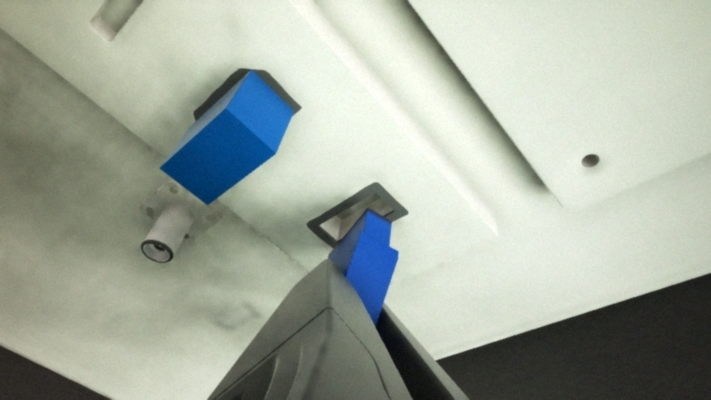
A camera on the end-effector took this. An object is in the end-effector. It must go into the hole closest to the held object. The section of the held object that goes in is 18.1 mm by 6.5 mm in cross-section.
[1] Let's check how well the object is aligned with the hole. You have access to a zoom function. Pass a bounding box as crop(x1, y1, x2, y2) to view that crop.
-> crop(270, 170, 420, 320)
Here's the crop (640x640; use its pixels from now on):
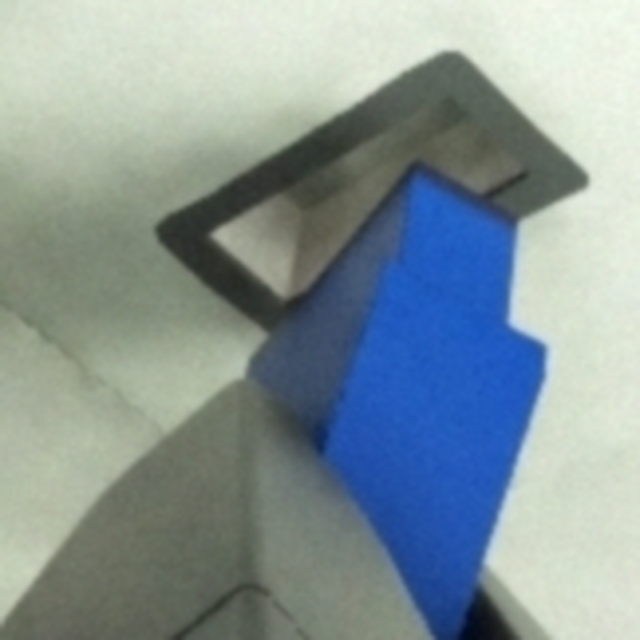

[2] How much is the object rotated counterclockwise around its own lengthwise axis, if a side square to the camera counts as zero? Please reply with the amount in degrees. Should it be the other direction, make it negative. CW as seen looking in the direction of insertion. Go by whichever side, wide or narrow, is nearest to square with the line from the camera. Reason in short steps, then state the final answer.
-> Across its leading end, its midline runs from (328,264) to (428,318)
Square to the camera, that would run from (320,280) to (436,302)
So it's rolled about 24° clockwise
Answer: -24

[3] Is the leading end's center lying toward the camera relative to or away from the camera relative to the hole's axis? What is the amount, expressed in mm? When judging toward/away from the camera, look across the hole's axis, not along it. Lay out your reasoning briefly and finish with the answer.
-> Leading end at (378,291), hole at (361,208)
Gap along the axis ≈ 7.0 mm
Pushed straight in, it lands at (392,204)
Its miss has a component of 8.6 px toward the camera
Scale that way ≈ 12.57 px/mm
Offset = 8.6 / 12.57 = 0.7 mm
Answer: toward, 0.7 mm

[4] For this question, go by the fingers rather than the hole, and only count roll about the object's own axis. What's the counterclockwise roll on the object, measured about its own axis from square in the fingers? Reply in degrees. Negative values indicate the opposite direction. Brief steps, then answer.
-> Across its leading end, its midline runs from (328,264) to (428,318)
Square in the fingers, that would run from (336,256) to (419,325)
So it's rolled about 13° counterclockwise
Answer: 13

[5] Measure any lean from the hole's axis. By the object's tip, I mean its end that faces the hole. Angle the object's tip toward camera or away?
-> toward

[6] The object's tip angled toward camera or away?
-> away

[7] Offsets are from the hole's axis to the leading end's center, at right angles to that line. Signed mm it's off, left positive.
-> -1.7 mm

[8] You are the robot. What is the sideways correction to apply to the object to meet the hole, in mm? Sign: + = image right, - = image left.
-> -1.7 mm

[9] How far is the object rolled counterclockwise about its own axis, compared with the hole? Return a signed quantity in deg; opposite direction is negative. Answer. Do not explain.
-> 18

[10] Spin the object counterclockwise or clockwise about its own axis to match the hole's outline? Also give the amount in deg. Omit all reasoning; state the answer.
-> clockwise, 18°
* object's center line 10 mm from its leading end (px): (354,422)
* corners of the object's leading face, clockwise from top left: (416,158), (520,217), (344,410), (248,359)
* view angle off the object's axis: 42°
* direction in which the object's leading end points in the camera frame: [0.13, -0.60, 0.79]
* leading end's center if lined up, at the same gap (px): (346,294)
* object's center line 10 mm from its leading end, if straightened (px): (356,431)
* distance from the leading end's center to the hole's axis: 1.8 mm
